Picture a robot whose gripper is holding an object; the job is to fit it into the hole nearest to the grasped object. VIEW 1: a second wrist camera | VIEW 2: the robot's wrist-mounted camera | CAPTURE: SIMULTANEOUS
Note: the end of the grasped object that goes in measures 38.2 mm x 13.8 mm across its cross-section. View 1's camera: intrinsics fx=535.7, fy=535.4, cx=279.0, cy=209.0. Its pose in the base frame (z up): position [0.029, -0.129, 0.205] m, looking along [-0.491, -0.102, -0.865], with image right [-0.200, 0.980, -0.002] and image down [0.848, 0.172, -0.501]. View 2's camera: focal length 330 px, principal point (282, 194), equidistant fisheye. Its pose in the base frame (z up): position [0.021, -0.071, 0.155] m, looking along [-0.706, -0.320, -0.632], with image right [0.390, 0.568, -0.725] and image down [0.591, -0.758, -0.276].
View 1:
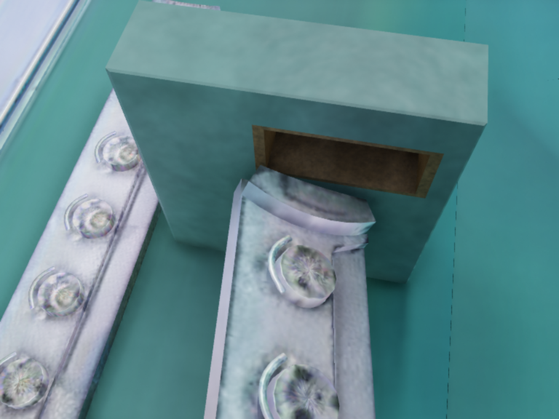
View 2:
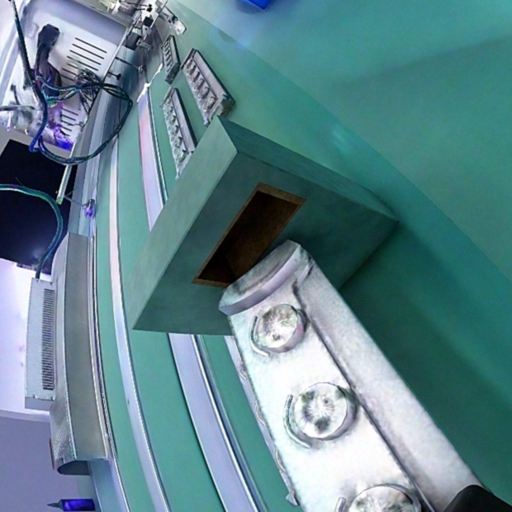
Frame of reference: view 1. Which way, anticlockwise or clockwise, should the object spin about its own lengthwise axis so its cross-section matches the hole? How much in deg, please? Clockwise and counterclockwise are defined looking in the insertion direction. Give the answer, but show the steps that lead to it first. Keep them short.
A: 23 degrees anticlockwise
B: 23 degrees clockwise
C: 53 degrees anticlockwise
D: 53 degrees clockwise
Across its leading end, its midline runs from (242, 177) to (362, 215)
Matched to the hole, that would run from (238, 194) to (370, 199)
So it's rolled about 23° clockwise
Answer: A

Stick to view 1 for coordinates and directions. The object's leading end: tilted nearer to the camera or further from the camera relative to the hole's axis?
Further

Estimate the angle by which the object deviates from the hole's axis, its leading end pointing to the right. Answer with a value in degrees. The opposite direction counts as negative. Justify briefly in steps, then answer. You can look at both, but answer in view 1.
Leading end at (304, 197)
50 mm back along its center line: (301, 362)
If it were straight, that would be at (267, 369)
The difference has a component of 31.5 px to the right
At about 4.26 px/mm, that's 31.5 / 4.26 = 7.4 mm
Its tail end leans asin(7.4 / 50) = 9° that way, so its leading end points to the left
Answer: -9

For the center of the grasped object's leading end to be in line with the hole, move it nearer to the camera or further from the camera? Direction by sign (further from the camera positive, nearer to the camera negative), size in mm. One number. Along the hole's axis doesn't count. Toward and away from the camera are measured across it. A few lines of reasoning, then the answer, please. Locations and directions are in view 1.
View 1: leading end at (304, 197), hole at (342, 163)
View 2: leading end at (262, 275), hole at (245, 243)
Let g be the gap along the axis, d the offset away from view 1's camera, and s the offset to the right in view 1
s ≈ -8.6 mm
In view 1 it looks 11.4 mm out along the axis: 0.81 g + 0.58 d + 0.02 s = 11.4
In view 2 it looks 0.7 mm across the axis (right is positive): 0.61 d + 0.79 s = 0.7
Solving: g = 5.5 mm, d = 12.3 mm
Answer: -12.3

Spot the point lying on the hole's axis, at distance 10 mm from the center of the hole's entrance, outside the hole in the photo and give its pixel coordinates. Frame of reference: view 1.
(336, 193)

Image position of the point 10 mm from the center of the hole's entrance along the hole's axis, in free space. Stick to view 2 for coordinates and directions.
(255, 263)

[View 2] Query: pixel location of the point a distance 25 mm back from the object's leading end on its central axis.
(286, 321)

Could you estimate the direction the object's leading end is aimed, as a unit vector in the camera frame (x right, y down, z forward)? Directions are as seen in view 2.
[-0.35, -0.41, 0.84]

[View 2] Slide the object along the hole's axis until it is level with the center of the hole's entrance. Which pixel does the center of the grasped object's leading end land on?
(257, 265)

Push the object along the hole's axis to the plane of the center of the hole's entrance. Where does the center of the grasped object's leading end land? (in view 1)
(307, 181)

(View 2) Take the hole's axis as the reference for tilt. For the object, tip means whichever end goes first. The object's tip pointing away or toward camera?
away
